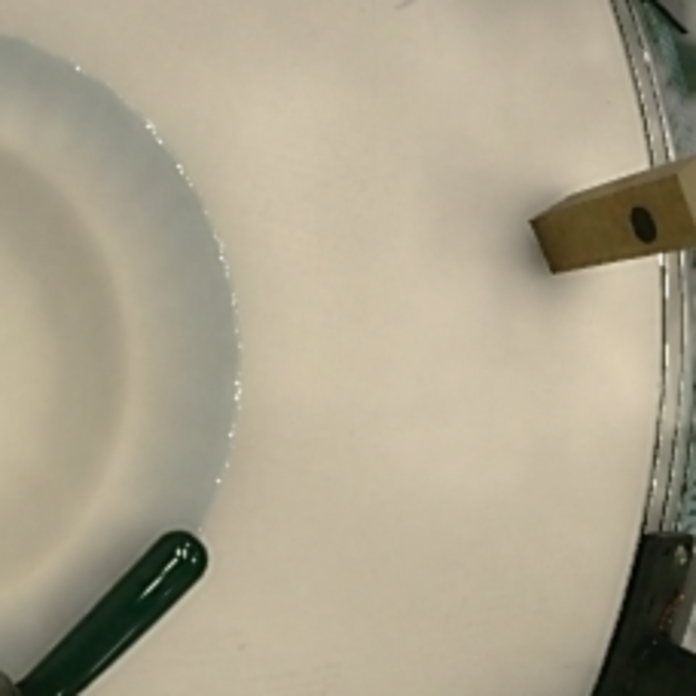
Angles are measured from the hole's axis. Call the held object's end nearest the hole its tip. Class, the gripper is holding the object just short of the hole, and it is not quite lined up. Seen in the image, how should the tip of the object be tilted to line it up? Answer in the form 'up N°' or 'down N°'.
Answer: down 14.9°
